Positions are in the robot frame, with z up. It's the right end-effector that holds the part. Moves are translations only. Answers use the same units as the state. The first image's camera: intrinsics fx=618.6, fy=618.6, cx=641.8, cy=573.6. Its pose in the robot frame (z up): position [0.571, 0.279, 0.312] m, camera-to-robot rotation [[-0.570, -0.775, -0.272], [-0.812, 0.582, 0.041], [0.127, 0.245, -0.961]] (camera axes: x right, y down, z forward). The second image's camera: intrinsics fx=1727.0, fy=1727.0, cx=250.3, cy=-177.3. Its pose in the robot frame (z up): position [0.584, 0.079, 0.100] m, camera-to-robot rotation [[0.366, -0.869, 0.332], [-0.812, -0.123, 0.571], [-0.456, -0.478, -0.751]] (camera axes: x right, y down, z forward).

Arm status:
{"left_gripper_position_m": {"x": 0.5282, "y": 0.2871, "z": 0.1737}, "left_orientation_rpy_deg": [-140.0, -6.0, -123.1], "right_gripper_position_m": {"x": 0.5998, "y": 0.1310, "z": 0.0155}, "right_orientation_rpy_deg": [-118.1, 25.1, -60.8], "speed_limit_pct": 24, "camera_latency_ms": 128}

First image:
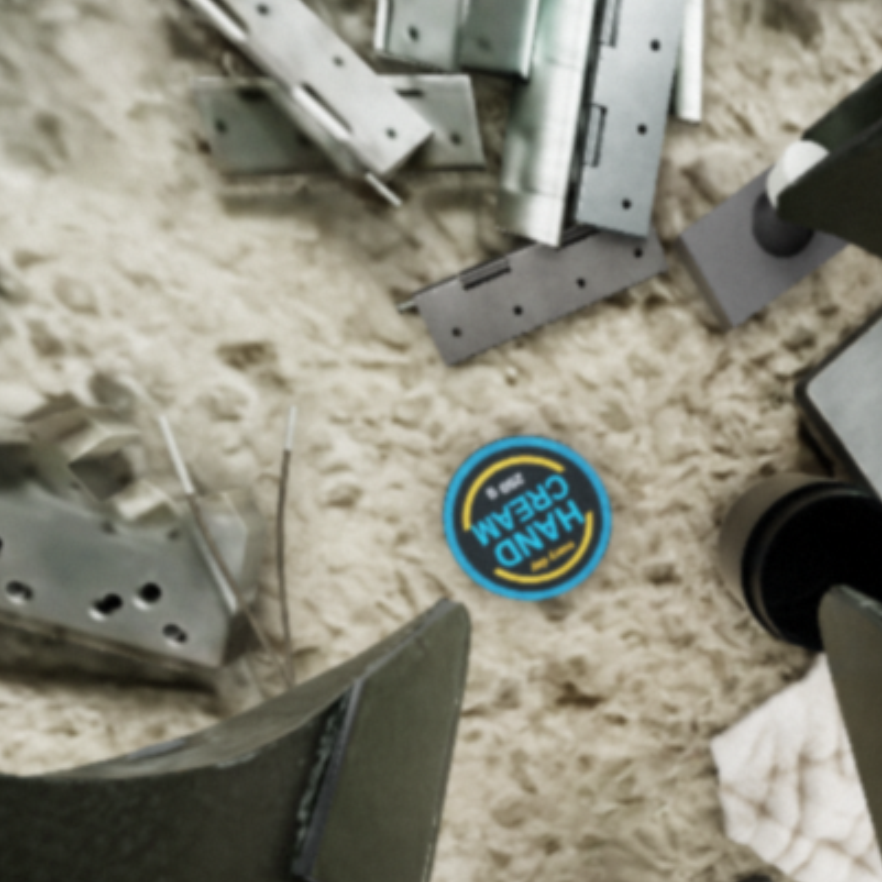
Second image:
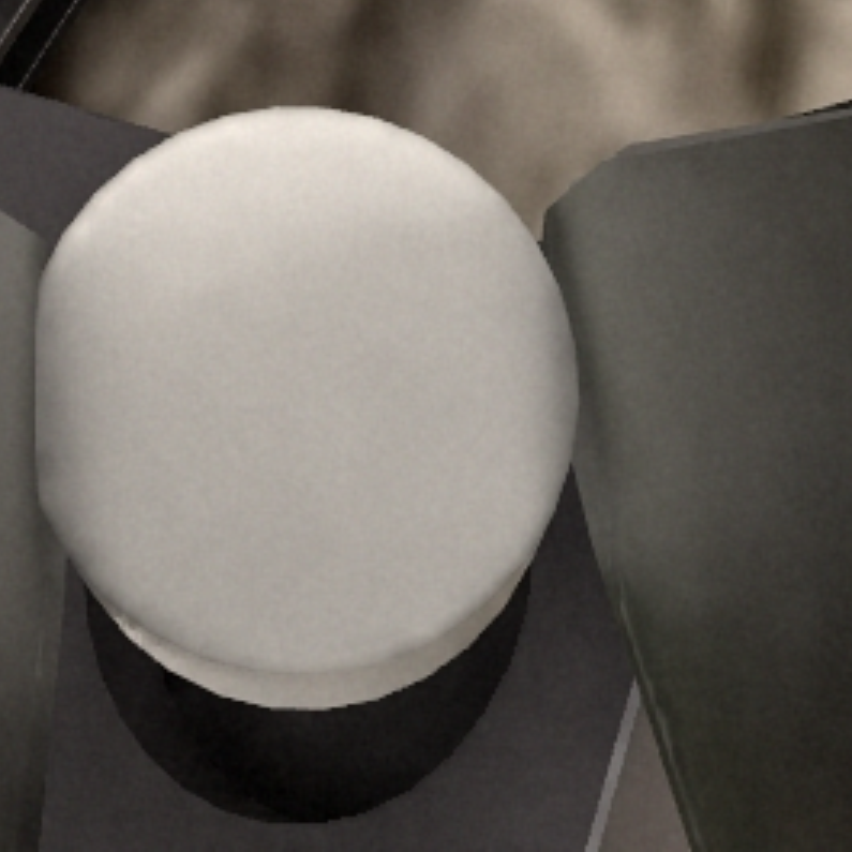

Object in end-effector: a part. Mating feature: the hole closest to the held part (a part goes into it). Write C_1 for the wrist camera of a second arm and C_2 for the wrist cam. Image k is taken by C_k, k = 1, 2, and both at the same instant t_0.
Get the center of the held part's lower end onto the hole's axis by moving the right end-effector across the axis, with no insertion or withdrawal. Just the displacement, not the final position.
{"x": -0.0058, "y": 0.0044, "z": 0.0000}
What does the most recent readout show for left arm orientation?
[-140.0, -6.0, -123.1]
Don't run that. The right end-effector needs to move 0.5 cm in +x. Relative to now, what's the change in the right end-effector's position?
{"x": 0.0050, "y": 0.0000, "z": 0.0000}
